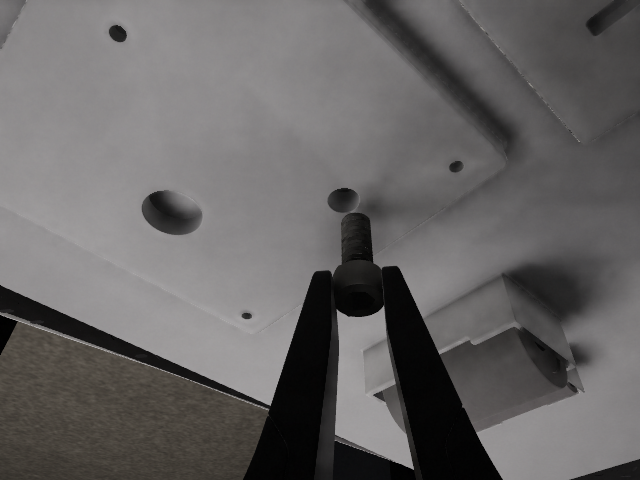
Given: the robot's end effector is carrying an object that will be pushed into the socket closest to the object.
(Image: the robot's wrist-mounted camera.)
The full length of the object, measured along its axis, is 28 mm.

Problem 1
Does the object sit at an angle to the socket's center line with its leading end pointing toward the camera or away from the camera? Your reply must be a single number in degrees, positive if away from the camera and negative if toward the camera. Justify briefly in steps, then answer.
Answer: If it were straight, the object would be seen about 43° from end-on
It's seen about 42° from end-on
Its tail end leans 43 - 42 = 1° toward the camera, so its leading end points away from the camera
Answer: 1
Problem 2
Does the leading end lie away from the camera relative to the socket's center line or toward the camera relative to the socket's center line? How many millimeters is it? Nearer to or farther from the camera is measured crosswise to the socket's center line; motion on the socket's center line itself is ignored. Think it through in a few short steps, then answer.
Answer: Leading end at (355, 222), socket at (343, 200)
Gap along the axis ≈ 5.5 mm
Pushed straight in, it lands at (354, 209)
Its miss has a component of 8.6 px away from the camera
Scale that way ≈ 2.66 px/mm
Offset = 8.6 / 2.66 = 3.2 mm
Answer: 3.2 mm away
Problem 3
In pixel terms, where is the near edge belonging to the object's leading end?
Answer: (355, 211)
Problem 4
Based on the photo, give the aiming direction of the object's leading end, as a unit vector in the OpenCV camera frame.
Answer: [0.02, -0.70, 0.72]
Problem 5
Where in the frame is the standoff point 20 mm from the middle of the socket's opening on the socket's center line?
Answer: (345, 252)
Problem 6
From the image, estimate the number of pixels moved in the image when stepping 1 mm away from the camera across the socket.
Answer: 2.7
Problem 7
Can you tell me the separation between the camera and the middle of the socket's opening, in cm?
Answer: 15.0 cm
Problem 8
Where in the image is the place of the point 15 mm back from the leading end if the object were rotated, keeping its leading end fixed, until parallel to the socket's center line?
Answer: (357, 261)
